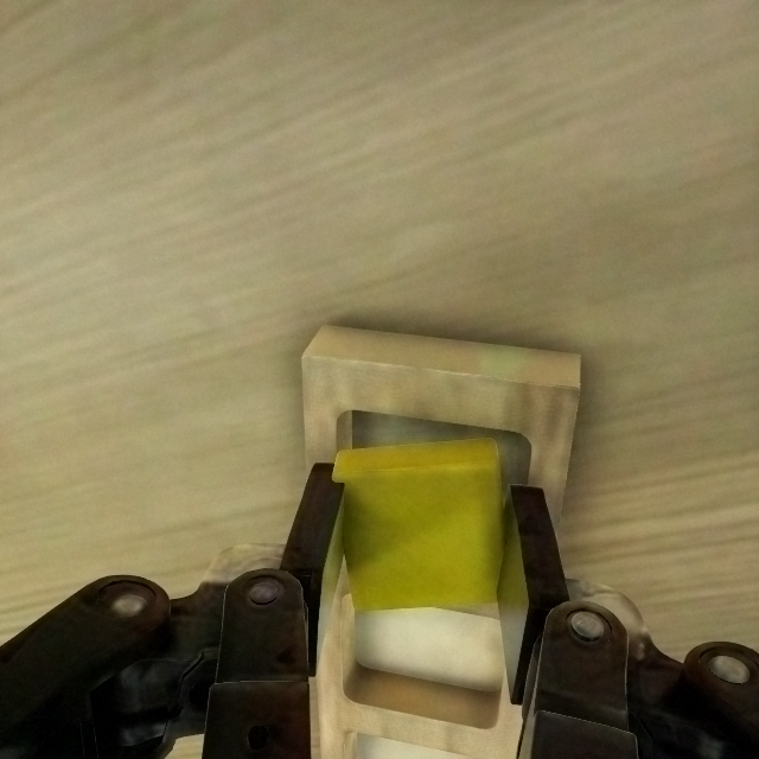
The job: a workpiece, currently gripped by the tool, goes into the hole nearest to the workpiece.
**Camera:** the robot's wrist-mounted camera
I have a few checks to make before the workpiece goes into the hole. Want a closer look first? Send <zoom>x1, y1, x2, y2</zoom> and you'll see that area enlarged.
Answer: <zoom>240, 300, 610, 670</zoom>
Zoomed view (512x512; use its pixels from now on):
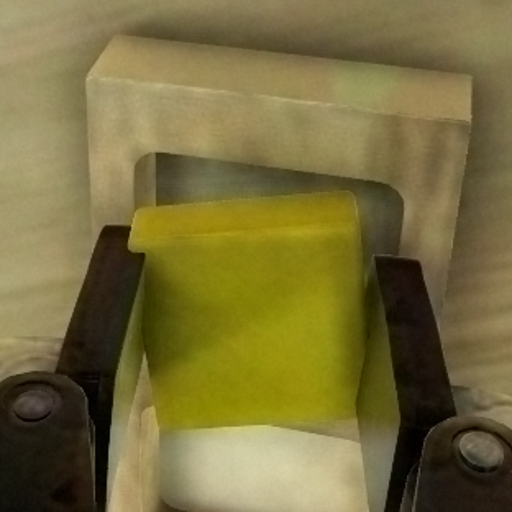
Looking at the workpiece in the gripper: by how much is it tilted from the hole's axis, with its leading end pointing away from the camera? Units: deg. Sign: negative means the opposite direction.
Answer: +9
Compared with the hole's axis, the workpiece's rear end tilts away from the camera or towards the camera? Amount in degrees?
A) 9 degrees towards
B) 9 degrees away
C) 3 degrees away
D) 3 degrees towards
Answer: A
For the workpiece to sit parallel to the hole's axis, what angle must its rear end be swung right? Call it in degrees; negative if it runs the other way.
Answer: -8
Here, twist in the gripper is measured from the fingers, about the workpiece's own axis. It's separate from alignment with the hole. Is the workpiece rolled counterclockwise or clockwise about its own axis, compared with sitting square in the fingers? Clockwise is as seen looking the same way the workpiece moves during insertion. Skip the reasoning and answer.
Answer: counterclockwise
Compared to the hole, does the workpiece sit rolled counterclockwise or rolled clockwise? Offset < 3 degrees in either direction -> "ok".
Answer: counterclockwise
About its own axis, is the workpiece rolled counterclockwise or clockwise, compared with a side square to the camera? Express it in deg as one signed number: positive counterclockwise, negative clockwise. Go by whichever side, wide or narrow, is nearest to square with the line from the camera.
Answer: +7
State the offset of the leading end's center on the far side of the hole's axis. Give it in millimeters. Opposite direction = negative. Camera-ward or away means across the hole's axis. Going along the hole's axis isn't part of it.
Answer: -0.4
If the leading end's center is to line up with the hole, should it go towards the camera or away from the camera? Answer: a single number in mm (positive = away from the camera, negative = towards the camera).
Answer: +0.4
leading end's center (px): (254, 292)
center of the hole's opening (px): (261, 275)
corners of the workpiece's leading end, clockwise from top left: (134, 205), (354, 186), (369, 375), (164, 388)
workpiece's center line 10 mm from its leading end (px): (253, 330)
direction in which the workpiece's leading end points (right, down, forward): [0.06, -0.38, 0.92]
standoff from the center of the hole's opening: 4.7 mm
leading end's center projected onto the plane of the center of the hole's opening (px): (260, 273)
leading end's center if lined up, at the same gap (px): (256, 294)
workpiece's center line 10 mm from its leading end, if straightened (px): (241, 337)
